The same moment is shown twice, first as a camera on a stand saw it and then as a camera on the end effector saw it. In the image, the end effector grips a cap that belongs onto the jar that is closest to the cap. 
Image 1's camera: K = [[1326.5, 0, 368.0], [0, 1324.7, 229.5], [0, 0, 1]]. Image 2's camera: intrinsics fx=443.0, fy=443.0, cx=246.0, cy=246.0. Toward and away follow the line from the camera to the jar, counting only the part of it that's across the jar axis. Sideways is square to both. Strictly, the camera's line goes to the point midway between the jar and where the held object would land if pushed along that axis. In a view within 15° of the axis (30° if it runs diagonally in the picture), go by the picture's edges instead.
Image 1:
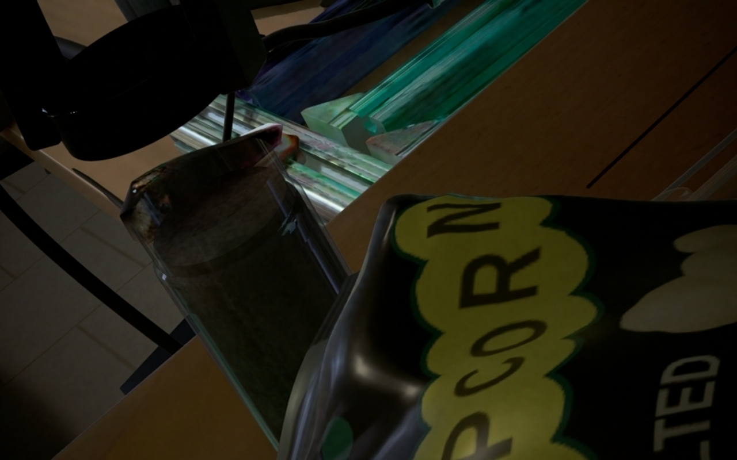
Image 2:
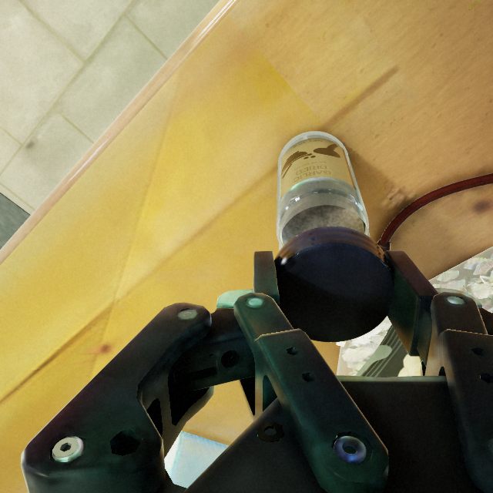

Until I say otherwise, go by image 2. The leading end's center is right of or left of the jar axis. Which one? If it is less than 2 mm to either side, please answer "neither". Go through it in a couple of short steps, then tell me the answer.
Leading end at [329, 276], jar at [322, 235]
Gap along the axis ≈ 33.3 mm
Pushed straight on, it lands at [322, 231]
Its miss has a component of 0.7 px right
Scale that way ≈ 2.27 px/mm
Offset = 0.7 / 2.27 = 0.3 mm
Answer: neither
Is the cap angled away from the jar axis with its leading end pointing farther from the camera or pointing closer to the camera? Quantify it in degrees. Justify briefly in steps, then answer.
If it were straight, the cap would be seen about 38° from end-on
It's seen about 35° from end-on
Its tail end leans 38 - 35 = 3° closer to the camera, so its leading end points farther from the camera
Answer: Farther, 3°
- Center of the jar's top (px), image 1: [218, 214]
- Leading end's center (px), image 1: [152, 102]
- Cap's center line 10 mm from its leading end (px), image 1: [130, 67]
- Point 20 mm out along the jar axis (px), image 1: [179, 151]
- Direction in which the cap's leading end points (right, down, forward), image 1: [0.42, 0.76, 0.50]
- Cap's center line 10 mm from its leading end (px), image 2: [331, 292]
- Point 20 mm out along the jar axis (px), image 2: [326, 260]
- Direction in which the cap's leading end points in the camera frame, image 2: [0.08, -0.52, 0.85]
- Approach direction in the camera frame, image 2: [0.07, -0.55, 0.83]
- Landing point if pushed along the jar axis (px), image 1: [220, 209]
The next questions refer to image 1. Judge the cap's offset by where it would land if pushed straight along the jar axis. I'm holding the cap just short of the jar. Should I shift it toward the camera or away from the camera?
I should shift it toward the camera.
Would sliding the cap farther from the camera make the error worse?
Yes
